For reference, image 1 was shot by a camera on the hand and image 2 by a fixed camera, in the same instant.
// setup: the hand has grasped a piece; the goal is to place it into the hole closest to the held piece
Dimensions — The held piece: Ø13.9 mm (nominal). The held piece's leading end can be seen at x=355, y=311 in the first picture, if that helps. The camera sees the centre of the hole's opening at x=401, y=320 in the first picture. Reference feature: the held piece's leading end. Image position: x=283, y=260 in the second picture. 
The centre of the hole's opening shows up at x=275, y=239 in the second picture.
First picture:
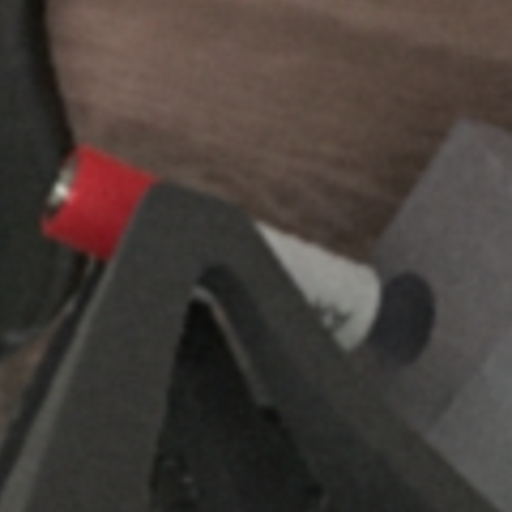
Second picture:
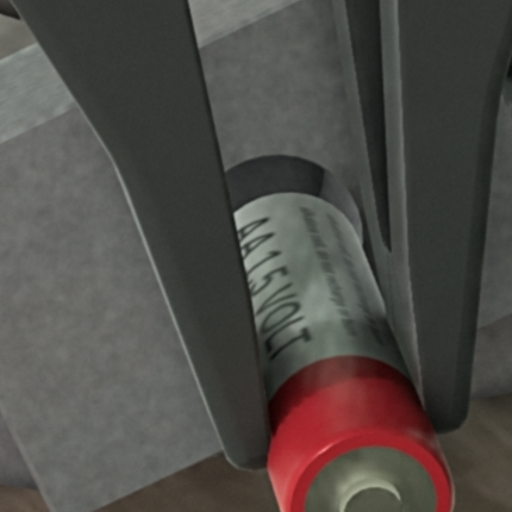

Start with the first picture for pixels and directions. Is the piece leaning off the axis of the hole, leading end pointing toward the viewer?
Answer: Yes

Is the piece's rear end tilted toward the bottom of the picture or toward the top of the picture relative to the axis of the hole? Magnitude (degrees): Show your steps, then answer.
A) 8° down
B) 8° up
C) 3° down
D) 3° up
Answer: Leading end at x=355, y=311
50 mm back along its center line: x=54, y=184
If it were straight, that would be at x=48, y=236
The difference has a component of 52.2 px toward the top of the picture
At about 7.32 px/mm, that's 52.2 / 7.32 = 7.1 mm
Its rear end leans asin(7.1 / 50) = 8° that way, so its leading end points toward the bottom of the picture
Answer: B
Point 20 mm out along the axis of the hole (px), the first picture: x=295, y=298
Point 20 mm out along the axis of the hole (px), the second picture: x=300, y=291
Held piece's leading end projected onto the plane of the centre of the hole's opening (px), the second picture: x=272, y=237
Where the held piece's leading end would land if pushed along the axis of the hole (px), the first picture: x=402, y=321
